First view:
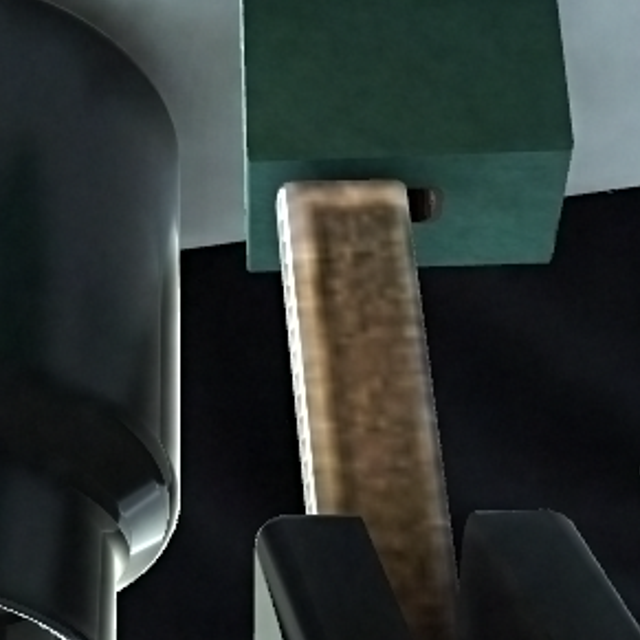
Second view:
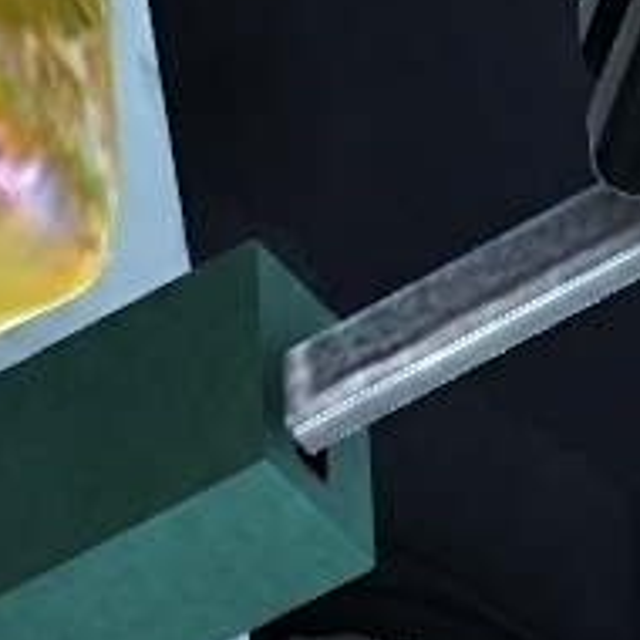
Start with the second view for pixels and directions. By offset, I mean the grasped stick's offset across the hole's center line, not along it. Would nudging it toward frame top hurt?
Yes
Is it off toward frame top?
Yes
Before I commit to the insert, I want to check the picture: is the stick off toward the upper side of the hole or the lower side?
It's off toward the upper side in the picture.
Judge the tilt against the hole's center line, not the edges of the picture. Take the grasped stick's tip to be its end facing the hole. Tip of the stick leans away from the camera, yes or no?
No
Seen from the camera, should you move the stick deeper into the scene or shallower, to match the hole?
Deeper
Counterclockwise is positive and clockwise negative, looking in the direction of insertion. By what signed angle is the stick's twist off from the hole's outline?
-4°
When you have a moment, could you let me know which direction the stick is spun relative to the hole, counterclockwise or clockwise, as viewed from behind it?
Clockwise
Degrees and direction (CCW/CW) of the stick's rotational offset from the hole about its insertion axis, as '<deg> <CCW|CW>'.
4 CW
